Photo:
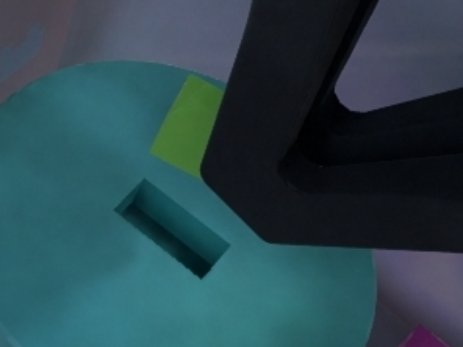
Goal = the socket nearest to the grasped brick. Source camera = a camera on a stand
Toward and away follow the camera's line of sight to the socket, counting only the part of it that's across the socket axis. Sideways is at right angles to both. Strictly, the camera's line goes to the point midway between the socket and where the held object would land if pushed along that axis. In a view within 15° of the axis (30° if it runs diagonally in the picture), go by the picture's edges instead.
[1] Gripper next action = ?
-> Twist the grasped brick 15° clockwise, as seen from its rear end. Then push it straight in.
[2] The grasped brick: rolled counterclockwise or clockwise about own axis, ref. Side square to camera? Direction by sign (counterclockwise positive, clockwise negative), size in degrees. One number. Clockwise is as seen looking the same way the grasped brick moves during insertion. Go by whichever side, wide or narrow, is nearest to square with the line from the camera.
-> 7
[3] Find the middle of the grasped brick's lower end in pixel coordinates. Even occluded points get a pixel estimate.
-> (209, 159)
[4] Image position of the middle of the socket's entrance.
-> (172, 227)
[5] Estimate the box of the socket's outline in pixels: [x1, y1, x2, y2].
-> [113, 177, 231, 279]
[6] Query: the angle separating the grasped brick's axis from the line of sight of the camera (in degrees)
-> 42°
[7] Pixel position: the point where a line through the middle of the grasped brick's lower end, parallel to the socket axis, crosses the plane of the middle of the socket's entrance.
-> (170, 226)
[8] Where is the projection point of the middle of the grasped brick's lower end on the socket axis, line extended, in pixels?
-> (211, 160)
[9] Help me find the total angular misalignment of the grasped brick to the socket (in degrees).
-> 2°
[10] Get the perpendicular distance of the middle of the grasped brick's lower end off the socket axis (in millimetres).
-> 0.4 mm
